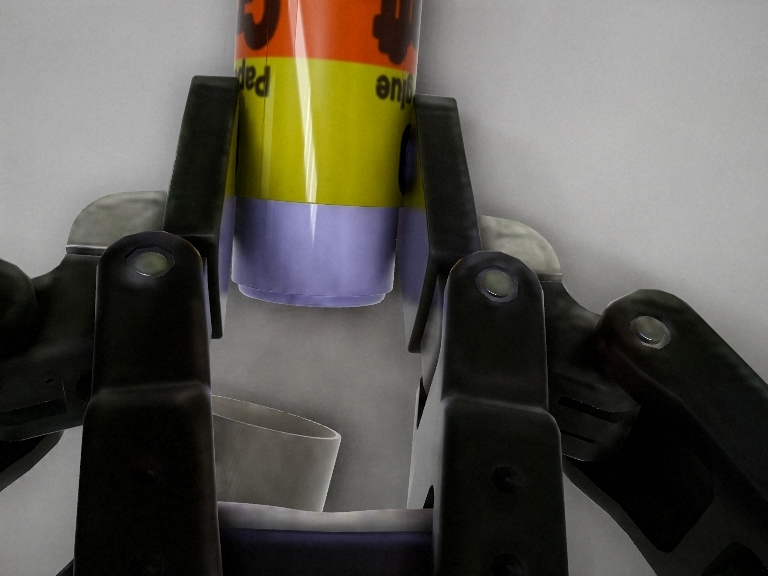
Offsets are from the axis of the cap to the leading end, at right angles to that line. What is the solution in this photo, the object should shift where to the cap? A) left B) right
A
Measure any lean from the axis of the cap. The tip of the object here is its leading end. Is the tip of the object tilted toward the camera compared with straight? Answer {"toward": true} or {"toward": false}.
{"toward": false}
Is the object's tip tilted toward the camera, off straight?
No.
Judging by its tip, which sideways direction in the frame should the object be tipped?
Left
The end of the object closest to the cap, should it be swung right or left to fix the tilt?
It should be swung left.
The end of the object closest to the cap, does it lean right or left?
It leans right.
